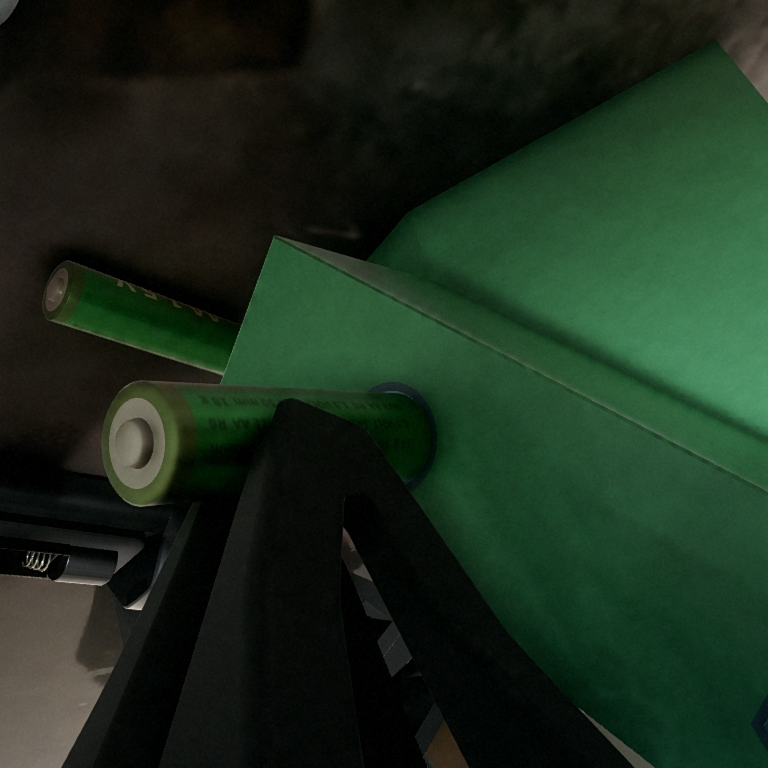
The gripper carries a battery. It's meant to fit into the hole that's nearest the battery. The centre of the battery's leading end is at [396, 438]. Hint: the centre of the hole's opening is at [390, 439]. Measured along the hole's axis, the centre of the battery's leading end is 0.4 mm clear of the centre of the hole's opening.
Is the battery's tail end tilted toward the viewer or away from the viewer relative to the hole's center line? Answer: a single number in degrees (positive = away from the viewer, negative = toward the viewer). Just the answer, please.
-1

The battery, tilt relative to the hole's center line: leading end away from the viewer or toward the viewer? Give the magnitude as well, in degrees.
1° away

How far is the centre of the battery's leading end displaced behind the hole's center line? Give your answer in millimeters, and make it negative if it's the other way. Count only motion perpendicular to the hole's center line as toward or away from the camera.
-1.6

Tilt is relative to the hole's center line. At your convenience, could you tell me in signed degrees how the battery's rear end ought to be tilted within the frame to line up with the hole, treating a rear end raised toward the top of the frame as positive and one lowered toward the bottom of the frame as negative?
+2°

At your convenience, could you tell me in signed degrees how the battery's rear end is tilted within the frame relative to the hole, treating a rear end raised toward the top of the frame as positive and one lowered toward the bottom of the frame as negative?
-2°
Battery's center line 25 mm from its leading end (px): [285, 440]
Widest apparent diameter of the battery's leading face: 90 px
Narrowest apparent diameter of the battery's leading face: 72 px
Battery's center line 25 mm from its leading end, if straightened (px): [282, 434]
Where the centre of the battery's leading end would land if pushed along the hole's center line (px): [397, 438]
